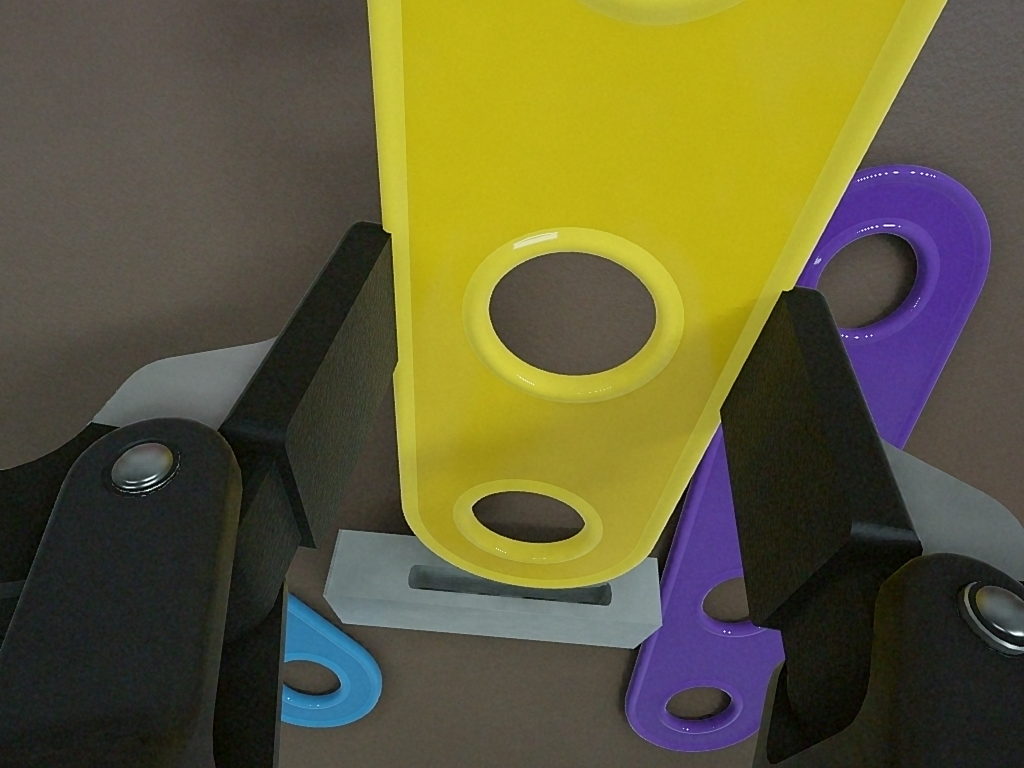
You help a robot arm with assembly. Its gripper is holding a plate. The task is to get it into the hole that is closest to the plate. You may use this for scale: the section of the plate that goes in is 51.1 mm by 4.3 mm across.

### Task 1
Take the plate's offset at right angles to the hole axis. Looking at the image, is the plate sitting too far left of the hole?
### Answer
No
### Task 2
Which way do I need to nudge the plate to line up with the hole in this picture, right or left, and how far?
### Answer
Left, 1 mm
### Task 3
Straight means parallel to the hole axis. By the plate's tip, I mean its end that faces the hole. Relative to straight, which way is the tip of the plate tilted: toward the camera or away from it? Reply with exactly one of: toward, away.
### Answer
toward
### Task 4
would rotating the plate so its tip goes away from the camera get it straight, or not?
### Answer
yes
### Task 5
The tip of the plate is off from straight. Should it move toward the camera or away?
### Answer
away
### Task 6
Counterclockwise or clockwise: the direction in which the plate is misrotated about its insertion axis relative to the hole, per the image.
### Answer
clockwise
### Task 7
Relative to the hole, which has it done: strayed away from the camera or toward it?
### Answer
toward
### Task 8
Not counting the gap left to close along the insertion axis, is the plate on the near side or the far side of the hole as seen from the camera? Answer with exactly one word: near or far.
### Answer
near
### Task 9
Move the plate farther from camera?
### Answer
Yes
